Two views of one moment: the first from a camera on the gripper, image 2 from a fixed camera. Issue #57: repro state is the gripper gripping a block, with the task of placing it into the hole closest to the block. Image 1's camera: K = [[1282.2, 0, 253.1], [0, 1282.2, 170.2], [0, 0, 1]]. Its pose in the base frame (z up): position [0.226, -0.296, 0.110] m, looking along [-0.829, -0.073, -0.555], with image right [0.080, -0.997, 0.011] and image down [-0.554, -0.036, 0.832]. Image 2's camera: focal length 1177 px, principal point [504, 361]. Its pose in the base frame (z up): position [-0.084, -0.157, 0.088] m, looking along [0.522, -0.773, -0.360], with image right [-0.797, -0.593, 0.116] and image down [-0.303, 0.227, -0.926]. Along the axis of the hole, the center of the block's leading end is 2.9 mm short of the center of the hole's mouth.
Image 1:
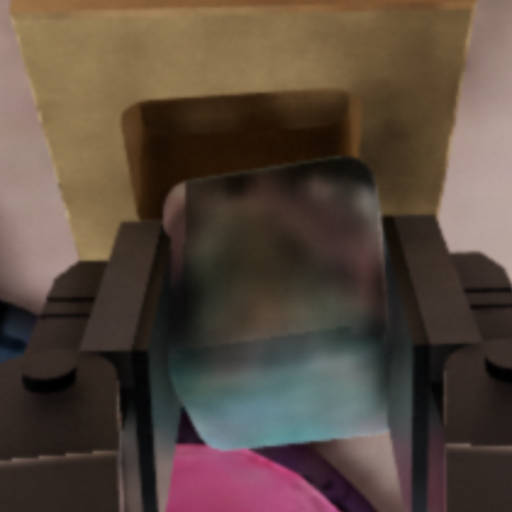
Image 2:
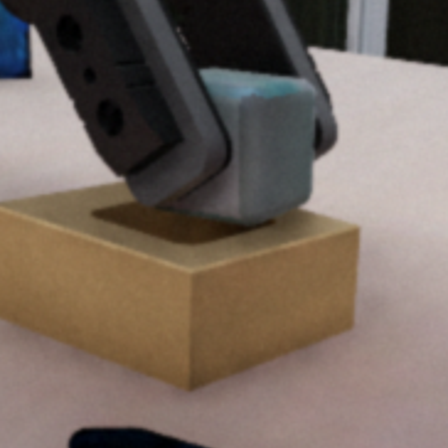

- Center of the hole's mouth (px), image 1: [243, 164]
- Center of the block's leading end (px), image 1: [280, 218]
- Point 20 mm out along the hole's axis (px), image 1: [244, 311]
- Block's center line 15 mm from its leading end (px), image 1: [283, 322]
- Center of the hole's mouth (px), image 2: [184, 217]
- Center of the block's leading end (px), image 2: [230, 208]
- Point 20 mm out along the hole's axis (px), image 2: [186, 116]
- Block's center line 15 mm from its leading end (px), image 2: [230, 132]
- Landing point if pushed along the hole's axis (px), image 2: [230, 222]
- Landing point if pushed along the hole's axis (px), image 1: [280, 199]
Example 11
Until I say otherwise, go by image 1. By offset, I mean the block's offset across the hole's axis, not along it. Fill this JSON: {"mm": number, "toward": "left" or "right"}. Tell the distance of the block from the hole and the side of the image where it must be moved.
{"mm": 4.6, "toward": "left"}
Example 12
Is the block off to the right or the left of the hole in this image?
The right
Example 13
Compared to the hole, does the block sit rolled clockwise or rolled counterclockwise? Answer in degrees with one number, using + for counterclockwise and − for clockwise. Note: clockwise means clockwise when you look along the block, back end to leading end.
9
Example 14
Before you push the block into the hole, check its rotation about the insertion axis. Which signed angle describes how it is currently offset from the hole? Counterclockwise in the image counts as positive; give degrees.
+9°
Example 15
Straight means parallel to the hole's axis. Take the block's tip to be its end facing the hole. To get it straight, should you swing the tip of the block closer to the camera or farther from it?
closer
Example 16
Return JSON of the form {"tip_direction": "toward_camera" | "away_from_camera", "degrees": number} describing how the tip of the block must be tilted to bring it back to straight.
{"tip_direction": "toward_camera", "degrees": 3}
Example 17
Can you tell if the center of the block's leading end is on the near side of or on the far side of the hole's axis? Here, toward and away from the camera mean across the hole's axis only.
Far side
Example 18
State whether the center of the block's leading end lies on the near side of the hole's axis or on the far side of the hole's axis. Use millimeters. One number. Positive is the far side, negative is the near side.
7.9
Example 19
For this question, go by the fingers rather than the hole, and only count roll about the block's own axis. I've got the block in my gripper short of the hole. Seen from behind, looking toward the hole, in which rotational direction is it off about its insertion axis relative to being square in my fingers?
Counter-clockwise
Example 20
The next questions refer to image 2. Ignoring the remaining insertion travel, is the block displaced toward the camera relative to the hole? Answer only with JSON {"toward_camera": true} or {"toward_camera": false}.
{"toward_camera": true}
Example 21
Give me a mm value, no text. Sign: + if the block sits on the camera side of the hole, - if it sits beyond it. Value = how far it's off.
2.2
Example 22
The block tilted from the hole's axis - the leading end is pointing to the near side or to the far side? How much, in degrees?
Near side, 2°
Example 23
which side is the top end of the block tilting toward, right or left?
left
